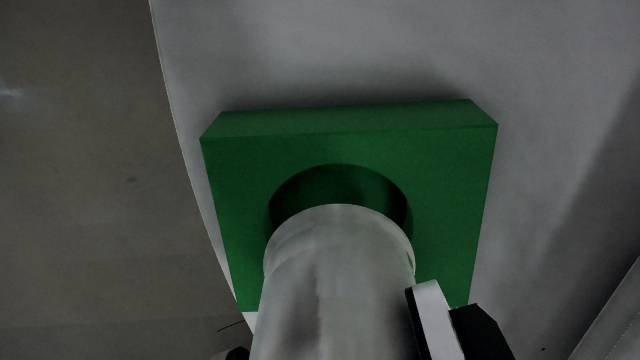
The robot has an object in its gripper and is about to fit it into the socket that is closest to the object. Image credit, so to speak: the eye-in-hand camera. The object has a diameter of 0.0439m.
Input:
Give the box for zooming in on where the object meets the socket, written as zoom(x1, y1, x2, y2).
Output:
zoom(190, 70, 480, 360)
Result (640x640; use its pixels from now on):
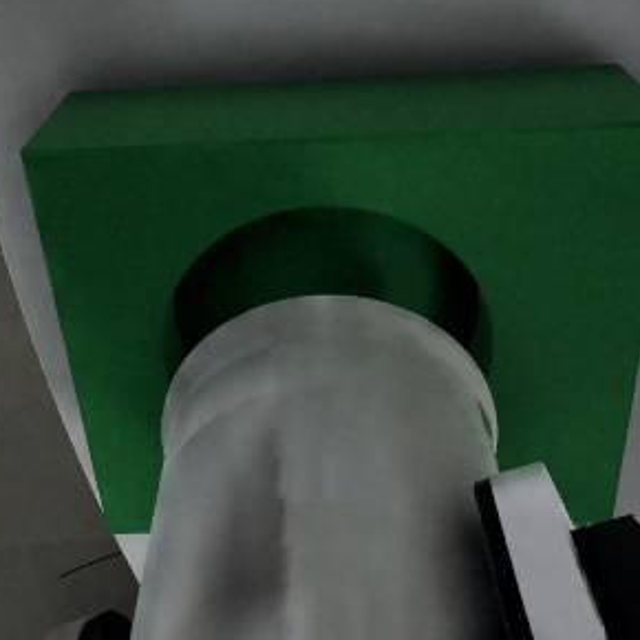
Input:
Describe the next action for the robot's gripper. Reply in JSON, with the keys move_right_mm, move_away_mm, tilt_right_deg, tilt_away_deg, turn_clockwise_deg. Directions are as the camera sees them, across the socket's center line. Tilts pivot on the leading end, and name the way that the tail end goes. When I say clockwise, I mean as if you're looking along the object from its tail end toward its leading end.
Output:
{"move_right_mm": 0.0, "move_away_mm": -6.2, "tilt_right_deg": 0, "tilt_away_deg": -1, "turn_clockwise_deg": 0}
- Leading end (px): (327, 428)
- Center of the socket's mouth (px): (326, 354)
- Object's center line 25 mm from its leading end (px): (331, 586)
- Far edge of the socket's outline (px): (328, 477)
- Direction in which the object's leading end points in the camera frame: [0.03, -0.48, 0.87]
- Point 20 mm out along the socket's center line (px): (328, 454)
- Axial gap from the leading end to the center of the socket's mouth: 8 mm
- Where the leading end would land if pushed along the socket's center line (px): (327, 389)
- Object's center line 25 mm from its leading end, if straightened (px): (330, 585)
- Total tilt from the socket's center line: 1 deg
